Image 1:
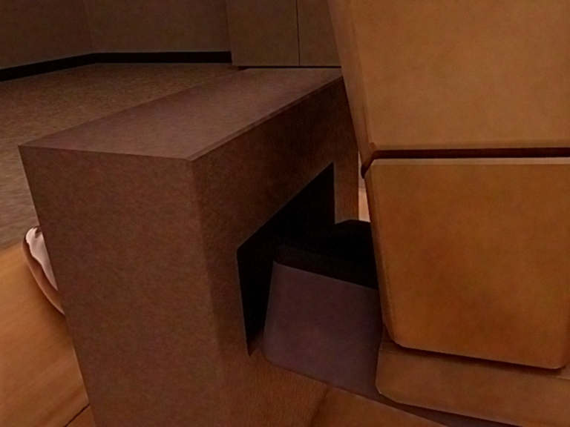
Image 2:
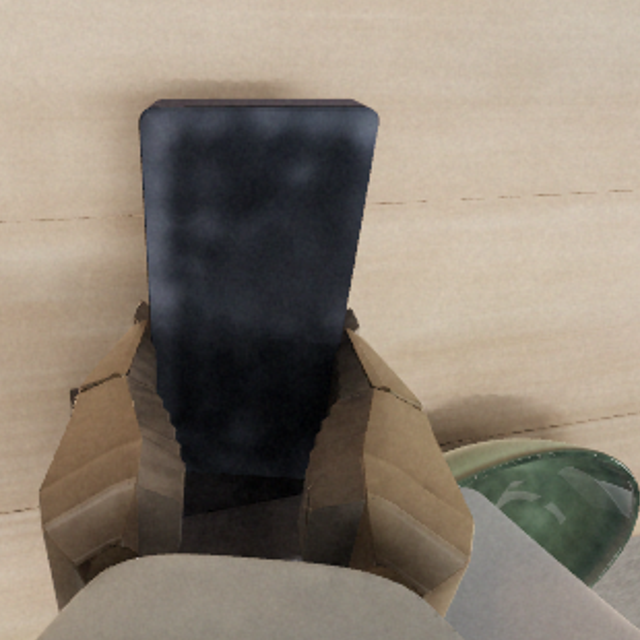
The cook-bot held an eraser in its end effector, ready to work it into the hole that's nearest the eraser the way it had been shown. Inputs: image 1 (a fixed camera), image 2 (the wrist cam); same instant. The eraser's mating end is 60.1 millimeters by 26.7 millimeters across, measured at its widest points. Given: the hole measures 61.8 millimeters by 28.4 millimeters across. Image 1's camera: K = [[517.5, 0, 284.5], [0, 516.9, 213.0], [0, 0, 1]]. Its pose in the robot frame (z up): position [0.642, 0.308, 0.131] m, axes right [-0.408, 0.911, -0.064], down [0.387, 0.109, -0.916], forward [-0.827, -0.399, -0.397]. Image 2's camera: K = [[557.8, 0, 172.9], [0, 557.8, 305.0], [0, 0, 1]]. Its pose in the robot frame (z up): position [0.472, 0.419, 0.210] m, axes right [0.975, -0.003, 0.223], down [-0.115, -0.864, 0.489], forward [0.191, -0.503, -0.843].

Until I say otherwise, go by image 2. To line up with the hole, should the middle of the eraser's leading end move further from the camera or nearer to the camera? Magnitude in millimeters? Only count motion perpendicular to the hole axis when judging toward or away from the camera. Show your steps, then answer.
Image 2: leading end at [236, 452], hole at [235, 475]
Image 1: leading end at [309, 276], hole at [297, 245]
Let g be the gap along the axis, d the offset away from image 2's camera, and s the offset to the right in image 2
s ≈ -0.3 mm
In image 2 it looks 8.5 mm out along the axis: 0.68 g + 0.73 d = 8.5
In image 1 it looks 7.7 mm across the axis (down is positive): 0.99 d + 0.13 s = 7.7
Solving: g = 4.1 mm, d = 7.8 mm
Answer: 7.8 mm nearer

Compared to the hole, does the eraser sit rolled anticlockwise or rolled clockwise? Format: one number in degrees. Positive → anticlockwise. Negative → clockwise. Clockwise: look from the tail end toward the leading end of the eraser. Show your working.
Across its leading end, its midline runs from [165, 448] to [309, 456]
Matched to the hole, that would run from [166, 463] to [302, 441]
So it's rolled about 18° clockwise
Answer: -18

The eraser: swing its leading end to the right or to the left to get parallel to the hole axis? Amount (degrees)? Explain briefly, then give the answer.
Leading end at [236, 452]
50 mm back along its center line: [242, 340]
If it were straight, that would be at [244, 346]
The difference has a component of 2.0 px to the left
At about 2.9 px/mm, that's 2.0 / 2.9 = 0.7 mm
Its tail end leans asin(0.7 / 50) = 1° that way, so its leading end points to the right
Answer: 1° left

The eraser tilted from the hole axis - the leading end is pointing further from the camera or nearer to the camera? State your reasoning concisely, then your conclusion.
If it were straight, the eraser would be seen about 45° from end-on
It's seen about 50° from end-on
Its tail end leans 50 - 45 = 5° further from the camera, so its leading end points nearer to the camera
Answer: Nearer

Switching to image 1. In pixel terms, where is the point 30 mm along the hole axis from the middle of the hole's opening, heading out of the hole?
[408, 261]

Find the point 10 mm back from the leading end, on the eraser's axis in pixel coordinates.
[344, 285]

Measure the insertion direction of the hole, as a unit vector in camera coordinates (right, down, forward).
[-0.91, -0.11, 0.40]

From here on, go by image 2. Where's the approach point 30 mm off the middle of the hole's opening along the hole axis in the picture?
[240, 415]

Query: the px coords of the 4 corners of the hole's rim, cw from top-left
[149, 462], [295, 436], [327, 489], [164, 521]

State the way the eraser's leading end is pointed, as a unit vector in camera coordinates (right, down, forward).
[0.00, 0.90, 0.43]

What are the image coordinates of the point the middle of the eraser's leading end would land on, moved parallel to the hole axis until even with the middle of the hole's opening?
[235, 460]

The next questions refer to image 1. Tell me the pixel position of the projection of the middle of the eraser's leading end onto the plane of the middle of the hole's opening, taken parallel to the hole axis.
[294, 273]

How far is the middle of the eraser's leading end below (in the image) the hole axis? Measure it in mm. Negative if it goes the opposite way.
7.6

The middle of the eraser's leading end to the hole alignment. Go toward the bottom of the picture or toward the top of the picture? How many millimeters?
7.6 mm up
